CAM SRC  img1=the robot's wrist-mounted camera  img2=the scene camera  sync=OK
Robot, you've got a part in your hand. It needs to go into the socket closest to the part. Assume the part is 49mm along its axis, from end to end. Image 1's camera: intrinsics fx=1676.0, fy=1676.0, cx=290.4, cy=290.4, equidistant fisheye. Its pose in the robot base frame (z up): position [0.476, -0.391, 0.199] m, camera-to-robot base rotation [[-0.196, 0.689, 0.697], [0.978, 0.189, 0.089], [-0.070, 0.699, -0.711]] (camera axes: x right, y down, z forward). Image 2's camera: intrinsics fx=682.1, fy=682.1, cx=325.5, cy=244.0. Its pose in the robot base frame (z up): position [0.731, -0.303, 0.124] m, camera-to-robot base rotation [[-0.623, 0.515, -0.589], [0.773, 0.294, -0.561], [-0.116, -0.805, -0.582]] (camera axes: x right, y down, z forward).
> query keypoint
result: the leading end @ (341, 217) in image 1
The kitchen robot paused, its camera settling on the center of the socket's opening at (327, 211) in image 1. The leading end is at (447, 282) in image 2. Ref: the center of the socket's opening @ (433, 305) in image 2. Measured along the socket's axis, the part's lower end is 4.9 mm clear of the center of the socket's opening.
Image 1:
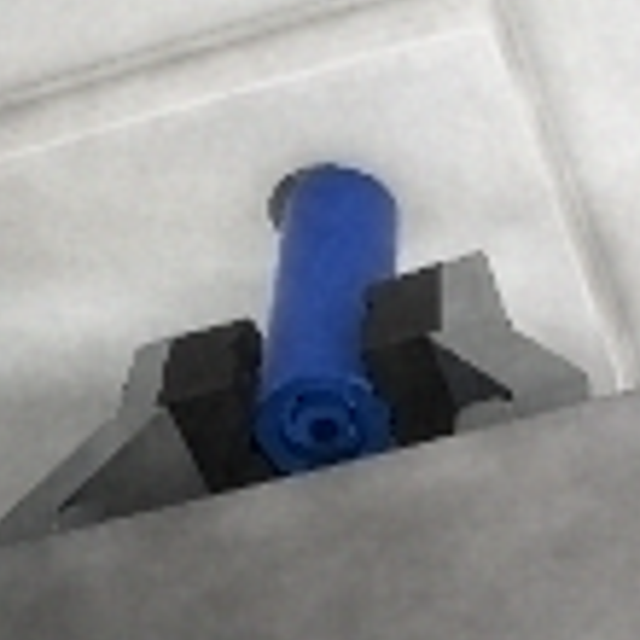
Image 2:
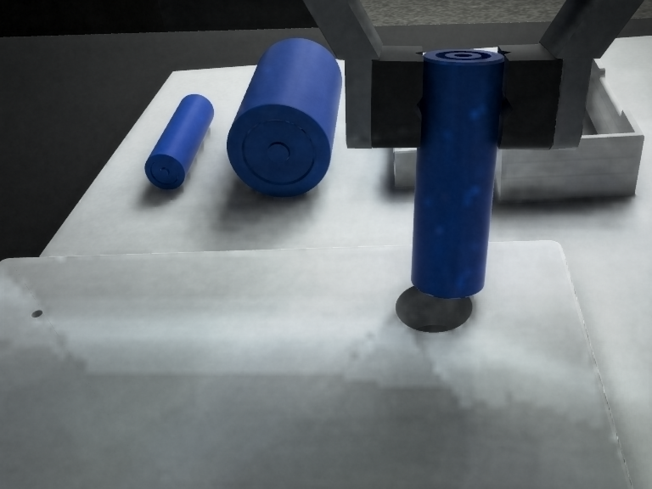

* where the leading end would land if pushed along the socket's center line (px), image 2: (447, 298)
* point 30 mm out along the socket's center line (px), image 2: (429, 192)
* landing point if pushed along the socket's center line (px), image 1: (343, 194)
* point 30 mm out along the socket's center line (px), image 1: (315, 365)
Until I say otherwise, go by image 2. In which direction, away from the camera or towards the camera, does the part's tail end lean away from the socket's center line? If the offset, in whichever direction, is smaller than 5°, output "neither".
away
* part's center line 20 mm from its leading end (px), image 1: (335, 293)
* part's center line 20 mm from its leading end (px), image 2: (453, 197)
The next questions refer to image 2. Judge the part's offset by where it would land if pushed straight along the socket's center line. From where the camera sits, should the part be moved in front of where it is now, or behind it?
in front
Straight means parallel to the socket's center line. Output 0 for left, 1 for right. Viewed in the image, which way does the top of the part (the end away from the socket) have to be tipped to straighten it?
0
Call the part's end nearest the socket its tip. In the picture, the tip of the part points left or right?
left
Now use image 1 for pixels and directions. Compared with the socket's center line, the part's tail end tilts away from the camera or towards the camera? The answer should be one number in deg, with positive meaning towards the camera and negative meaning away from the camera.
12.5
